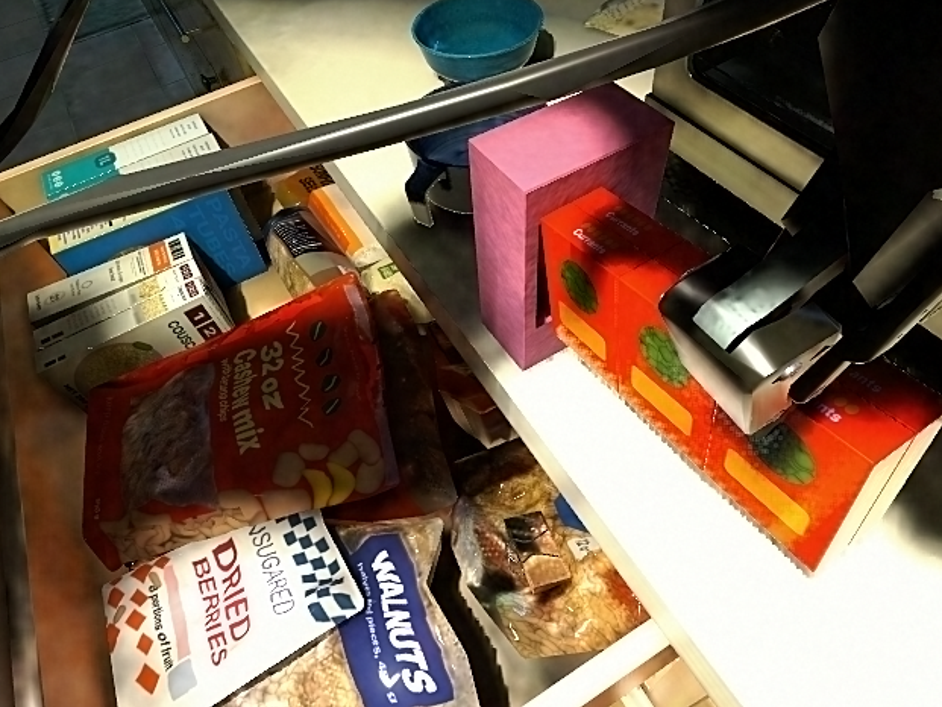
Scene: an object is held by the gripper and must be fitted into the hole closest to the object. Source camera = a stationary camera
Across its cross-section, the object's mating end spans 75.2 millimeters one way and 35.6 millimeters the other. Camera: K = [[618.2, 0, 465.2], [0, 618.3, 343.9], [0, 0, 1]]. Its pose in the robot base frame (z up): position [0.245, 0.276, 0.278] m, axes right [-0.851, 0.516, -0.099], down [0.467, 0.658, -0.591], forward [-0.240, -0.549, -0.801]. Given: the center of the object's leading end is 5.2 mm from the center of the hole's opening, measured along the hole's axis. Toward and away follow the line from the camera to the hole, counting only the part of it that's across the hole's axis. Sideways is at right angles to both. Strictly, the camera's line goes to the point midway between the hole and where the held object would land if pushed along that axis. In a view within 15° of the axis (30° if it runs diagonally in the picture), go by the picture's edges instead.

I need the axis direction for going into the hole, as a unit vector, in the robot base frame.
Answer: [0.00, -1.00, 0.00]
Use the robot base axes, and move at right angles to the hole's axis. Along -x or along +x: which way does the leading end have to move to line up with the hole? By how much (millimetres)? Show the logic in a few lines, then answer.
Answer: Move toward the bottom of the picture ≈ 4.2 mm, along [0.86, 0.00, -0.51]
Move to the far side ≈ 4.3 mm, along [-0.51, 0.00, -0.86]
x: 4.2 × 0.86 + 4.3 × -0.51 = 1.4 mm
=> +x, 1.4 mm
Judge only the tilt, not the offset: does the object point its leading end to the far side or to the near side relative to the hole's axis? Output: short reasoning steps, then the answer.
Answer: Leading end at (575, 264)
50 mm back along its center line: (643, 317)
If it were straight, that would be at (641, 328)
The difference has a component of 5.4 px to the near side
At about 0.91 px/mm, that's 5.4 / 0.91 = 5.9 mm
Its back end leans asin(5.9 / 50) = 7° that way, so its leading end points to the far side
=> far side
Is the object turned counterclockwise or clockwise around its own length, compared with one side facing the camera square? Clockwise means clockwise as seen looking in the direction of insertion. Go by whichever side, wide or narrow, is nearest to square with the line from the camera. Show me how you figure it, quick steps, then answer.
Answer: Across its leading end, its midline runs from (546, 279) to (603, 248)
Square to the camera, that would run from (552, 291) to (597, 235)
So it's rolled about 34° clockwise
=> clockwise
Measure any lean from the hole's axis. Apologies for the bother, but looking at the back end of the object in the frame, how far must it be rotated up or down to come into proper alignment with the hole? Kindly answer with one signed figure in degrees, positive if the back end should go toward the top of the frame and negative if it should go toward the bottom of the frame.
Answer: -4°
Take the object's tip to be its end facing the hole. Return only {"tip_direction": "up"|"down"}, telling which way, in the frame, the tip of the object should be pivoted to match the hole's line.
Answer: {"tip_direction": "up"}
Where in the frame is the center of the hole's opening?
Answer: (566, 267)
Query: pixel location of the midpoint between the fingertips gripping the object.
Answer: (783, 386)
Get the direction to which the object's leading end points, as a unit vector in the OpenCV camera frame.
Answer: [-0.50, -0.57, 0.65]
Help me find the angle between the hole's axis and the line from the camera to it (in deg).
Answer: 58°
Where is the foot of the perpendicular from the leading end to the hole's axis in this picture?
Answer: (572, 273)
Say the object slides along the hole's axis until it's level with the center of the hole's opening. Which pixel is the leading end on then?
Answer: (568, 258)
